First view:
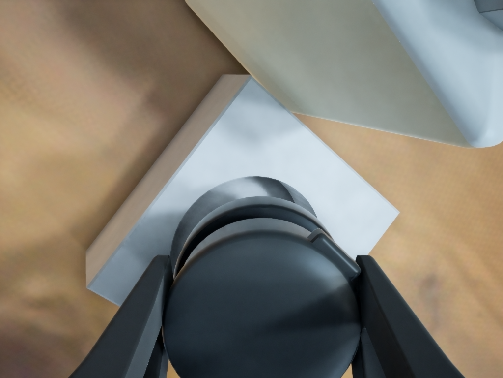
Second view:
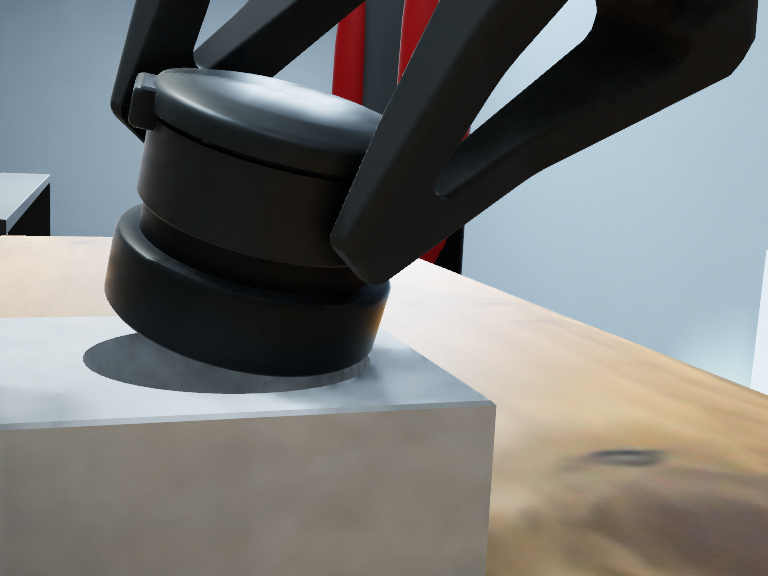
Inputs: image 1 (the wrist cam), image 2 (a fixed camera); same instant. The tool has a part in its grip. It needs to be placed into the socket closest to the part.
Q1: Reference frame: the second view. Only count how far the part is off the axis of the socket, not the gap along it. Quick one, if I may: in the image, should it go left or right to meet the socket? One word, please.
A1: left
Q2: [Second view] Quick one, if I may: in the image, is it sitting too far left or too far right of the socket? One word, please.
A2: right
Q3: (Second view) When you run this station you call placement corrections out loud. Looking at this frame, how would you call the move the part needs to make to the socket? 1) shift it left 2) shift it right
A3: 1
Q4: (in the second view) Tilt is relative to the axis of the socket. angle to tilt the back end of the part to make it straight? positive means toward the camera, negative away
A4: -13°
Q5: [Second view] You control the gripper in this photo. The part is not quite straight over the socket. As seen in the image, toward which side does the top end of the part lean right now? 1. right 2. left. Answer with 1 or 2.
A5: 1
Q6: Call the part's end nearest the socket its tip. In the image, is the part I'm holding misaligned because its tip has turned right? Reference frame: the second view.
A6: No
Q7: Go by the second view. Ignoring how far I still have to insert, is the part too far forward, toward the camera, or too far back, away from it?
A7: It's too far back.
